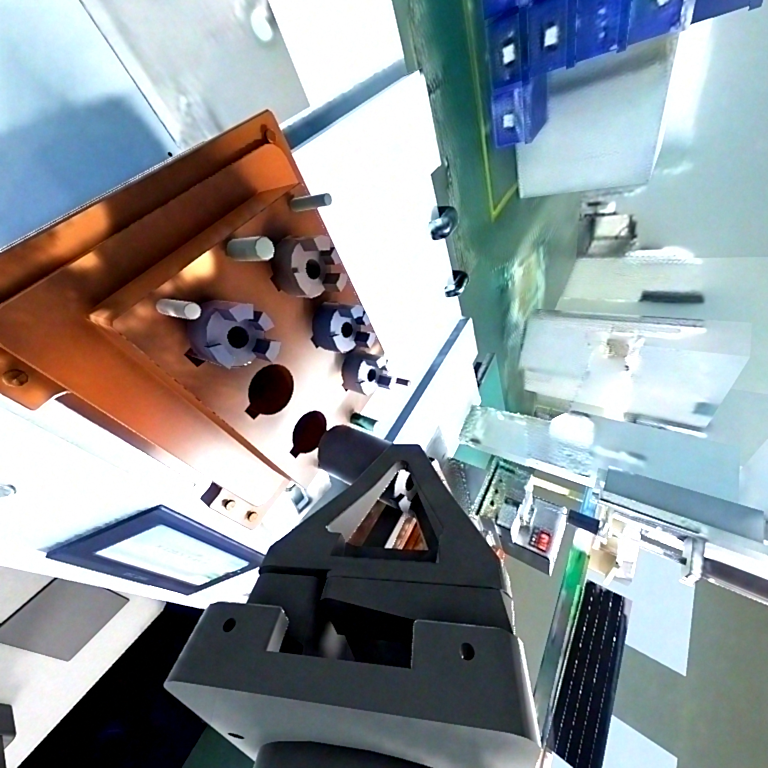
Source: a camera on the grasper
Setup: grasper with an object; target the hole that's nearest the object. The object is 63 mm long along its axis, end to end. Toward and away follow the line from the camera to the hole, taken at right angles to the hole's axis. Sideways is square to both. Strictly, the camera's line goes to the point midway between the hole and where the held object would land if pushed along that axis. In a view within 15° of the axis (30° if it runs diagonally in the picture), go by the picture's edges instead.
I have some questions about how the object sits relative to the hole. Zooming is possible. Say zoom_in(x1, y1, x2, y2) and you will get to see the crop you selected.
zoom_in(190, 330, 410, 550)
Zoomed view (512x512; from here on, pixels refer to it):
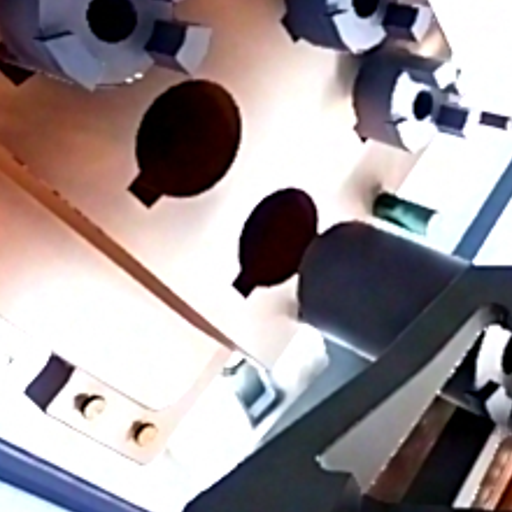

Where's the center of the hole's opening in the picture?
[276, 243]

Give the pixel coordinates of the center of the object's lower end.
[337, 272]

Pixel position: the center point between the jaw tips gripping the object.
[509, 318]

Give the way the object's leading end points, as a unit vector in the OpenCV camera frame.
[-0.79, -0.20, 0.58]

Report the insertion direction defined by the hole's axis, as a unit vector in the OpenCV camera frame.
[-0.79, -0.20, 0.58]

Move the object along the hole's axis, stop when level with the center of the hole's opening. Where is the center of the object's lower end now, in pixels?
[258, 237]

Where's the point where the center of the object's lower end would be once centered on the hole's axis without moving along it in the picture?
[354, 279]

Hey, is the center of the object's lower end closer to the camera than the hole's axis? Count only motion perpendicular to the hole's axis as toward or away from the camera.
yes

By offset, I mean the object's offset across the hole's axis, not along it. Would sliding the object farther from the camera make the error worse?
No
